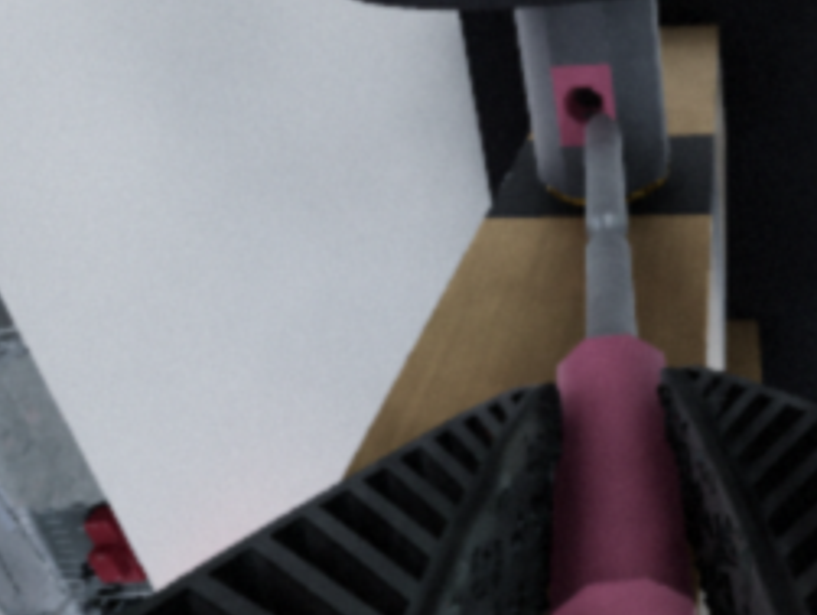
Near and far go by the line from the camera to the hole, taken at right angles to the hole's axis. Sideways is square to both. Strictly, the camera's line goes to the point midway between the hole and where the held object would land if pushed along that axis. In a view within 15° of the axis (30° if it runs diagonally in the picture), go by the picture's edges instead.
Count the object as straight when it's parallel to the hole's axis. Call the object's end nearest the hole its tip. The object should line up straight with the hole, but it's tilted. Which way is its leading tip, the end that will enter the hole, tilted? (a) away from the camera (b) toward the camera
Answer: b
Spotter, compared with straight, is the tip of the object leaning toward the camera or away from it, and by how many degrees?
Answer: Toward the camera, 2°
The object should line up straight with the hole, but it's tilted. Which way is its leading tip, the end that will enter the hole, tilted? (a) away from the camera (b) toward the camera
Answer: b
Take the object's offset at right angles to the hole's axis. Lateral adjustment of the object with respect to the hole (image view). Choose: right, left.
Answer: Left
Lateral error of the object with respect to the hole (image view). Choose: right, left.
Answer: Right
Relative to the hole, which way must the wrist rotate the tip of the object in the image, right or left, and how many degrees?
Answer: Right, 12 degrees
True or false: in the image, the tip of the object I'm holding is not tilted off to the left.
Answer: False
